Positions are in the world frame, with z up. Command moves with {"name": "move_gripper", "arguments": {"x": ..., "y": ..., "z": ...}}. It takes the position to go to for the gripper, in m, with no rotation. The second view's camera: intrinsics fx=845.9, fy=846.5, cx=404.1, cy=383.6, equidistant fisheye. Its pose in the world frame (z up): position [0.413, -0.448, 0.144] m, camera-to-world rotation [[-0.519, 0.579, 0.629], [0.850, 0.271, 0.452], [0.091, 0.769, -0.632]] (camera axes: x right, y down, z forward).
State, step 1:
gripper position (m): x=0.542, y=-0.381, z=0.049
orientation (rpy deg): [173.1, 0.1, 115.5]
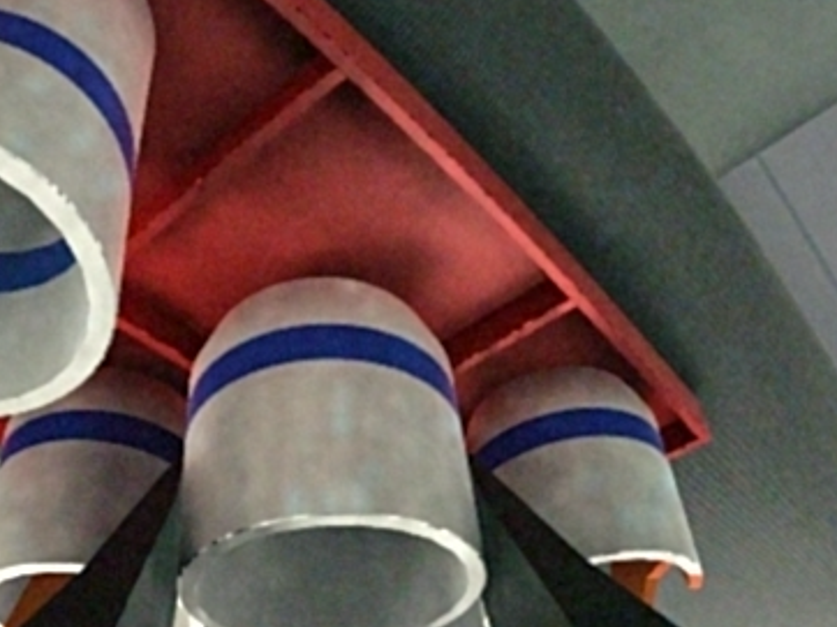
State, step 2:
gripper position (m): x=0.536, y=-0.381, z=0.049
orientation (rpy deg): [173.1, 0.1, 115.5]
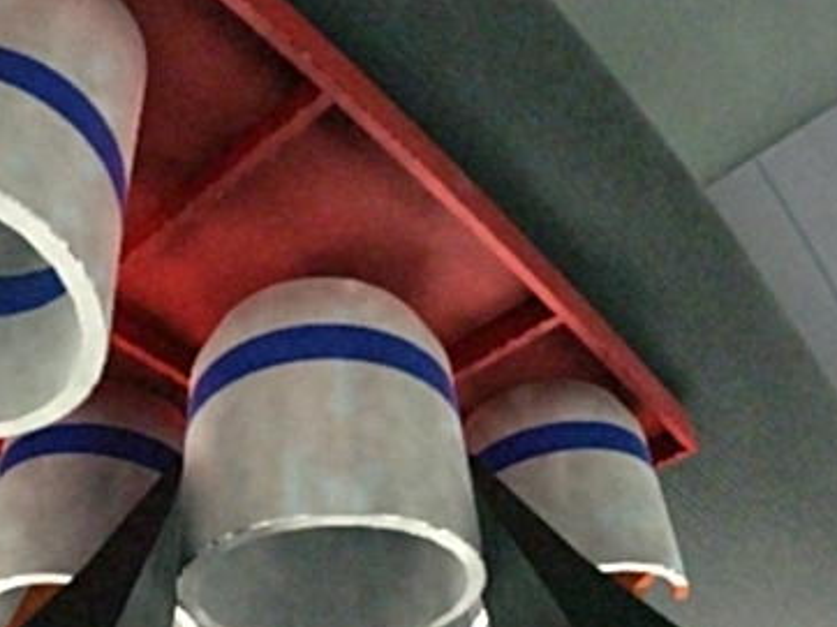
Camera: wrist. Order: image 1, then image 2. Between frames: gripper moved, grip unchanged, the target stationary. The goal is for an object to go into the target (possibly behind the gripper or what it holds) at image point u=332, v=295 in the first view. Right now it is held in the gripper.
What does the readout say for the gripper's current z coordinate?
0.049 m
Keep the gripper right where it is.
{"name": "move_gripper", "arguments": {"x": 0.536, "y": -0.381, "z": 0.049}}
